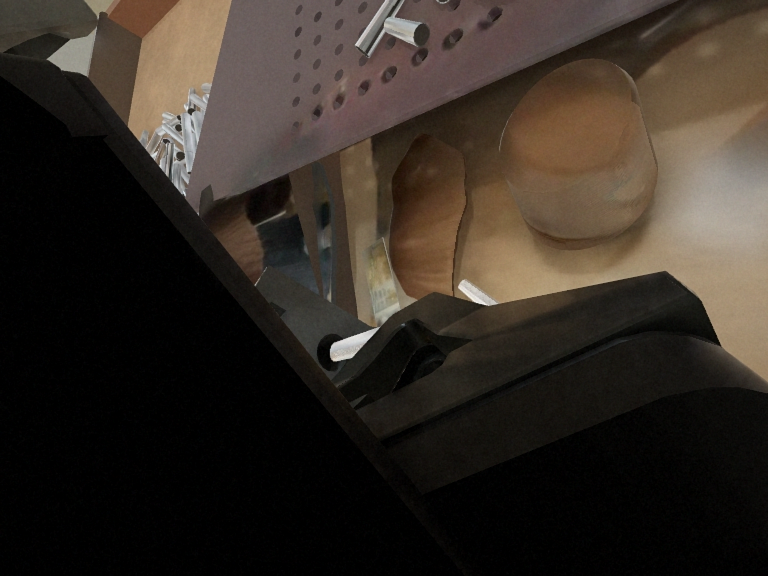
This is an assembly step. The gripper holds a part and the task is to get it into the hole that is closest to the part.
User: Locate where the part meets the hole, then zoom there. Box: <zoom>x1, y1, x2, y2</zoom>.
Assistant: <zoom>270, 310, 370, 410</zoom>
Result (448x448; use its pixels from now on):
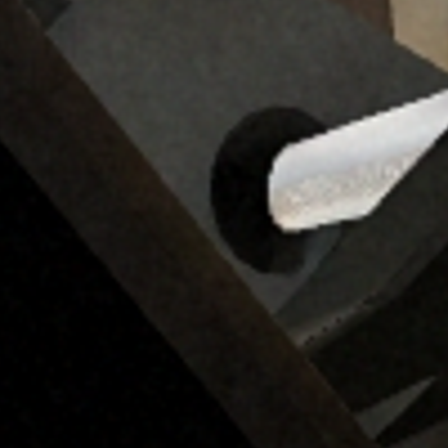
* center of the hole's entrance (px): [281, 189]
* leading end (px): [293, 187]
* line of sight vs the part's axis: 41°
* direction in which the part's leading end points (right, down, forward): [-0.72, 0.28, 0.64]
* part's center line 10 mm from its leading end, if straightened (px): [358, 143]
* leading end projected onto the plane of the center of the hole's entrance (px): [285, 192]

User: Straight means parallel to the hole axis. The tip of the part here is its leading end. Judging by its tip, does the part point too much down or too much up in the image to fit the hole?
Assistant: up

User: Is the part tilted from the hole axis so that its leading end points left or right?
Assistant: left
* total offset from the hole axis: 0.4 mm
